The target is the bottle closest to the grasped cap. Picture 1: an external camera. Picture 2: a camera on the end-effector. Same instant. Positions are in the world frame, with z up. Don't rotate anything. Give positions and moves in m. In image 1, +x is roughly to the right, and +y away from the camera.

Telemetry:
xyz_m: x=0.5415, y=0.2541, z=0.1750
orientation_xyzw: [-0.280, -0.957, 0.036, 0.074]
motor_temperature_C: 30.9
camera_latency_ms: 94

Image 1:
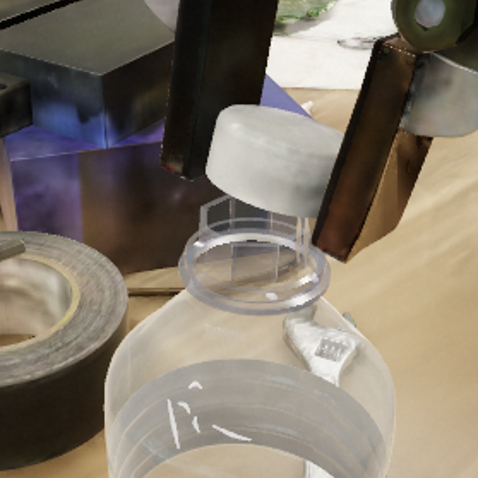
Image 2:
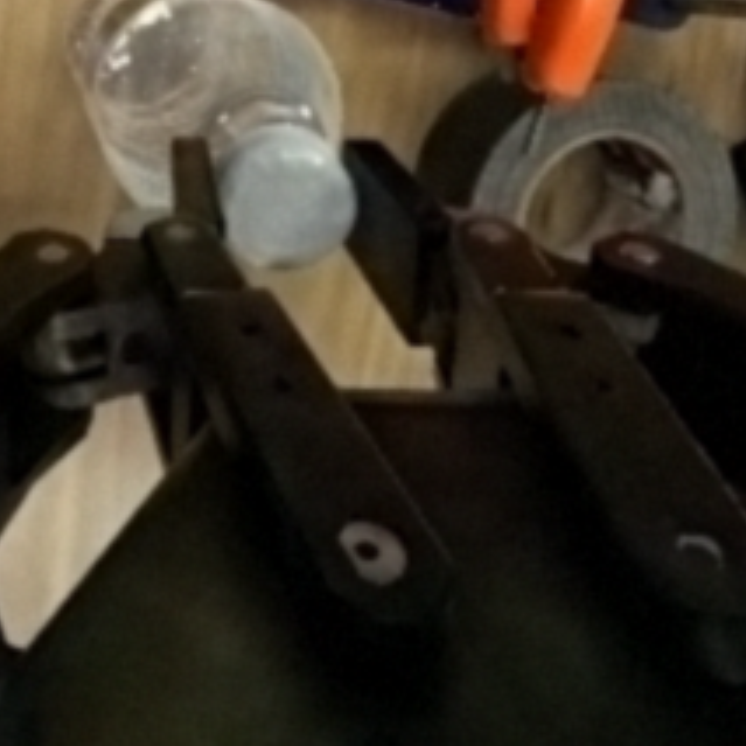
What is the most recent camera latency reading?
94 ms
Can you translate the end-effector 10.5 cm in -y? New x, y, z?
x=0.5415, y=0.1491, z=0.1750
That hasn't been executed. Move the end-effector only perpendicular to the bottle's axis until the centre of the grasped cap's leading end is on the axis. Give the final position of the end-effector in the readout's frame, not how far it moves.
x=0.5382, y=0.2531, z=0.1750
